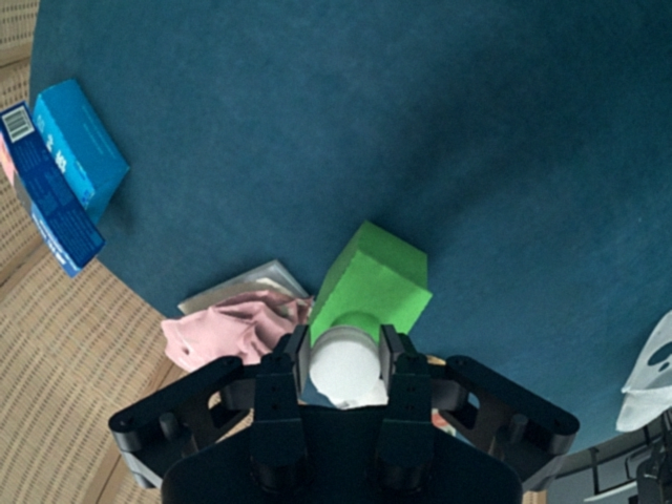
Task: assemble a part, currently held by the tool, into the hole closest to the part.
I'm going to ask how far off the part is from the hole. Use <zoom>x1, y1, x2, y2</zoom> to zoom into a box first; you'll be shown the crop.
<zoom>250, 260, 410, 420</zoom>
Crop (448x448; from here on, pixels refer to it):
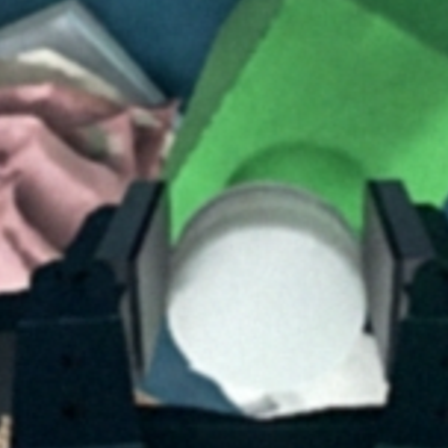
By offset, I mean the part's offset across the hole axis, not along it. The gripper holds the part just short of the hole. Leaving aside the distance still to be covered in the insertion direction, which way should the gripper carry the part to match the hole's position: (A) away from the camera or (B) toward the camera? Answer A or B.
A
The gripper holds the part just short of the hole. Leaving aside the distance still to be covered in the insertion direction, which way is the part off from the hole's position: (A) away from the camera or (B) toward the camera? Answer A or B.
B
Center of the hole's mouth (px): (299, 218)
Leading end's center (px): (266, 268)
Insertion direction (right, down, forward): [0.03, -0.10, 0.99]
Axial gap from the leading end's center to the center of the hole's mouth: 31.4 mm
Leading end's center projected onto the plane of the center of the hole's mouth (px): (266, 210)
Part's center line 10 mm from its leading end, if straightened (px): (266, 291)
